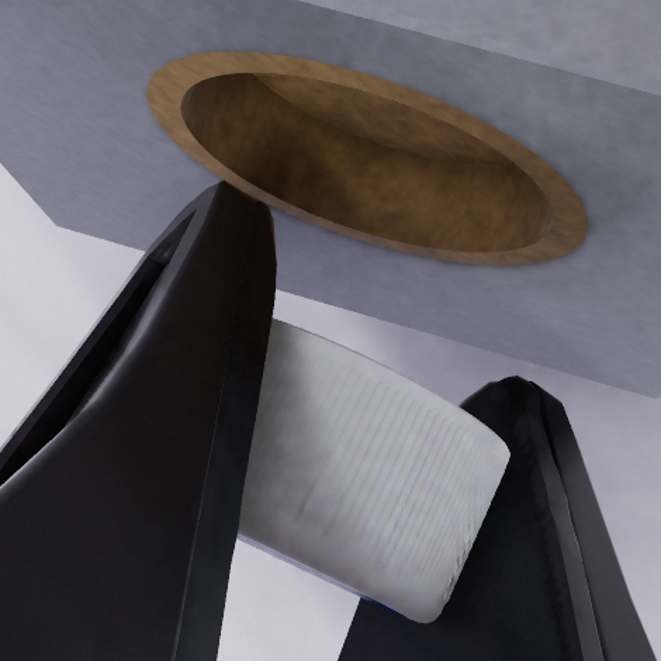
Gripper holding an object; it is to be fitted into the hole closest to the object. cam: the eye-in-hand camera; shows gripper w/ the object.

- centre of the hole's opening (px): (365, 172)
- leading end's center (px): (354, 385)
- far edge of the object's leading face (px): (344, 407)
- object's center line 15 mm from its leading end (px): (278, 544)
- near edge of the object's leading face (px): (368, 356)
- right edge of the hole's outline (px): (547, 233)
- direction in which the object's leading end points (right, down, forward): [0.41, -0.86, 0.32]
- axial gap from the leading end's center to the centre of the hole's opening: 16 mm
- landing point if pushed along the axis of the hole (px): (408, 220)
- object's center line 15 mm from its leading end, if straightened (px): (300, 552)
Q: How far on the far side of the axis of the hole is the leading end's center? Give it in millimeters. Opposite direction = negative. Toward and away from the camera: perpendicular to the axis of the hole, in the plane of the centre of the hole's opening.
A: +9
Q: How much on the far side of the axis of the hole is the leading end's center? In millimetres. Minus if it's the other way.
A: +9
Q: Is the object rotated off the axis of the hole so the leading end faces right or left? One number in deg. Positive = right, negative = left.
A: +8
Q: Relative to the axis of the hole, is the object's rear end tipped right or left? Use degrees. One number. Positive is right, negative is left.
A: -8
